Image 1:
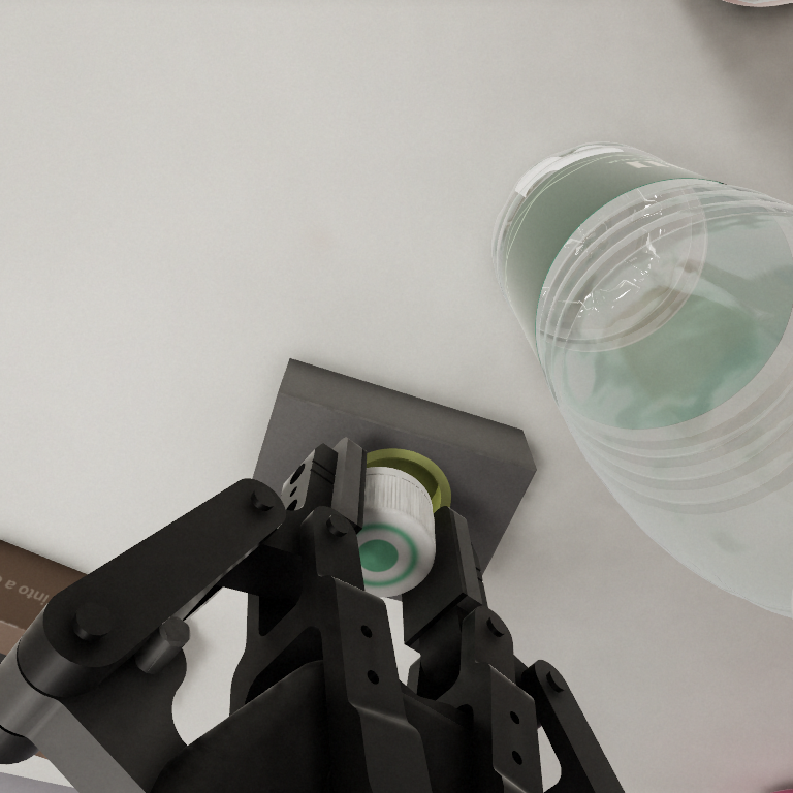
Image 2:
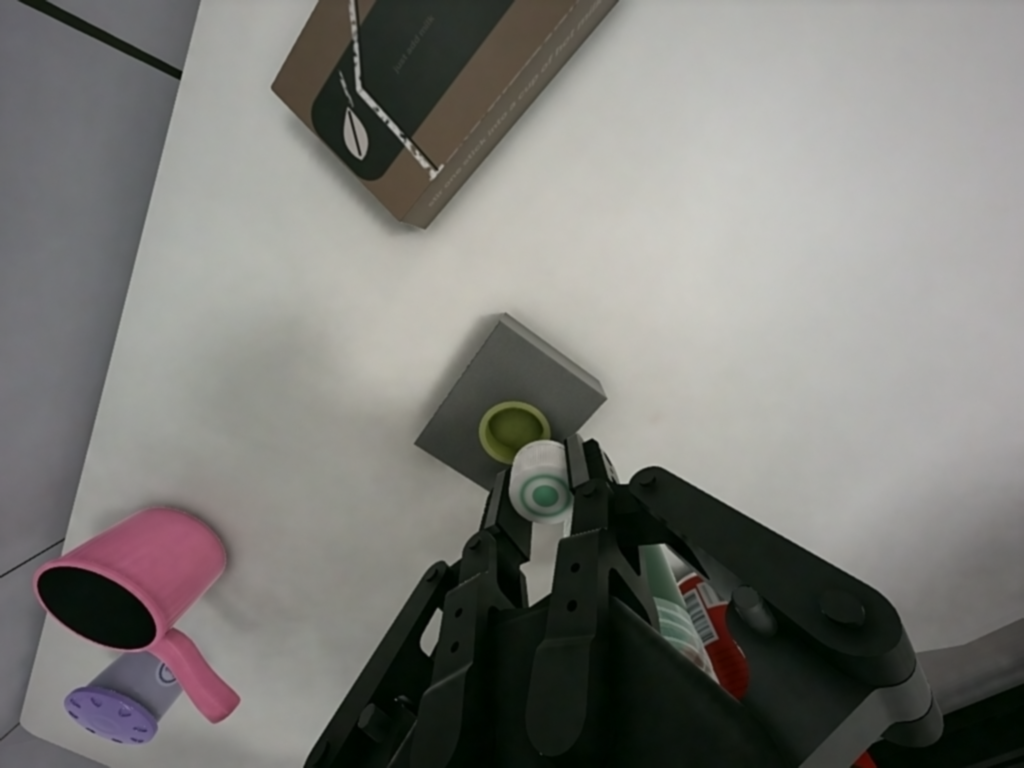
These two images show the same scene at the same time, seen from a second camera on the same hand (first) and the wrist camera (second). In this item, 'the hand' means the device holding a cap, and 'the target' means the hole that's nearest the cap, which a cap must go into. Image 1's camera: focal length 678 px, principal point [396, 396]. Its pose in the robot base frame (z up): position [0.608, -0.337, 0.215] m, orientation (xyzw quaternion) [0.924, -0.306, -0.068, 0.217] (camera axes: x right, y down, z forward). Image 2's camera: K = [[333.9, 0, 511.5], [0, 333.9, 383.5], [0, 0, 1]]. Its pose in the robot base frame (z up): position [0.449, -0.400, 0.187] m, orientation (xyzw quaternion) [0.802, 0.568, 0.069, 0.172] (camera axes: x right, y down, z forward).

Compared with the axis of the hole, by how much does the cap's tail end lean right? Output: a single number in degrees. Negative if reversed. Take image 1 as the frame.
-1
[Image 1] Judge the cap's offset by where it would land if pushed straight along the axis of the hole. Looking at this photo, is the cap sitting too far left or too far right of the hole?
It's sitting too far left.
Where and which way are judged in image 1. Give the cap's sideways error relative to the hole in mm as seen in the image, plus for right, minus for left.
-3.9 mm
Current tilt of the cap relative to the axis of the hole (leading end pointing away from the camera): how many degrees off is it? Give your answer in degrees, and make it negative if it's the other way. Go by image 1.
-1
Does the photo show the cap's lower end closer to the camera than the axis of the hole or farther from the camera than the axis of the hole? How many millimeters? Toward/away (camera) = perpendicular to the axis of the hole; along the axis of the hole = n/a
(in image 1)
16.1 mm closer
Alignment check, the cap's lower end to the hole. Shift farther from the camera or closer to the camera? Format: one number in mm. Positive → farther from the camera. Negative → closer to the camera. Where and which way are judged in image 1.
+16.1
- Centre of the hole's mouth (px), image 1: [392, 499]
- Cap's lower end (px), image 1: [379, 510]
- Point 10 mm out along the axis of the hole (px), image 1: [392, 517]
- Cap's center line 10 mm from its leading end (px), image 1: [378, 532]
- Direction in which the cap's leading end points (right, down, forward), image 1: [0.00, -0.45, 0.89]
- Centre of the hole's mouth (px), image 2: [514, 434]
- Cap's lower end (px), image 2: [545, 468]
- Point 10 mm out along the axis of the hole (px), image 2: [513, 443]
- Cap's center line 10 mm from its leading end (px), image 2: [545, 481]
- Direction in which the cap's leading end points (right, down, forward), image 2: [0.09, -0.34, 0.94]
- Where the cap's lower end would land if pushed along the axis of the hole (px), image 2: [544, 437]
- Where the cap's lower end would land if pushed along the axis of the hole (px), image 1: [381, 457]
